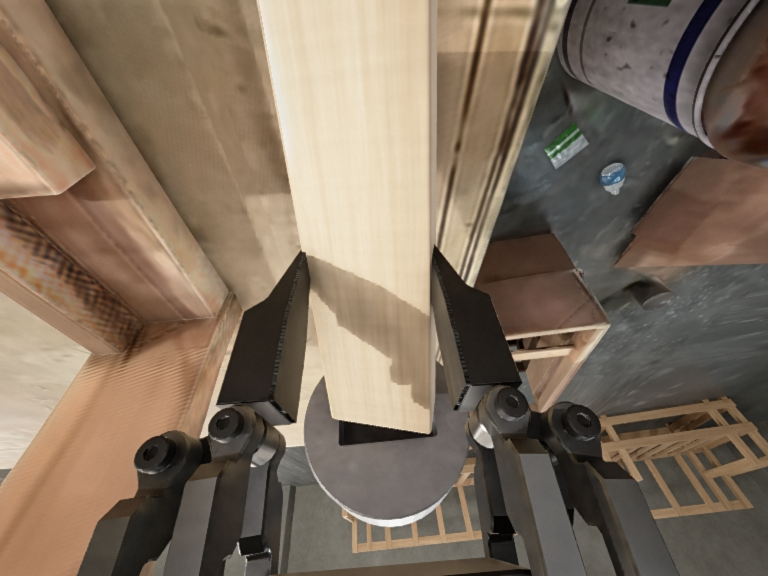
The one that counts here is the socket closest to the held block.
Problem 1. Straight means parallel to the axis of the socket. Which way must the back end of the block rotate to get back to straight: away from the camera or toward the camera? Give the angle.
Toward the camera, 24°
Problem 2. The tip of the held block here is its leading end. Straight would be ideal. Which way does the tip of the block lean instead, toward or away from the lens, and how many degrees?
Toward the lens, 24°
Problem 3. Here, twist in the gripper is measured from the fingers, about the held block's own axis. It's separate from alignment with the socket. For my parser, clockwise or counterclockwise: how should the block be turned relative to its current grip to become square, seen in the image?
counterclockwise
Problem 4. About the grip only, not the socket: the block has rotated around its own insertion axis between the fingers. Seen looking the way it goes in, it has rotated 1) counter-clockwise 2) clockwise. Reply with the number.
2
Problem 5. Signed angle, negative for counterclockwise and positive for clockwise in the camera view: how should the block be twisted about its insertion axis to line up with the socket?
-17°
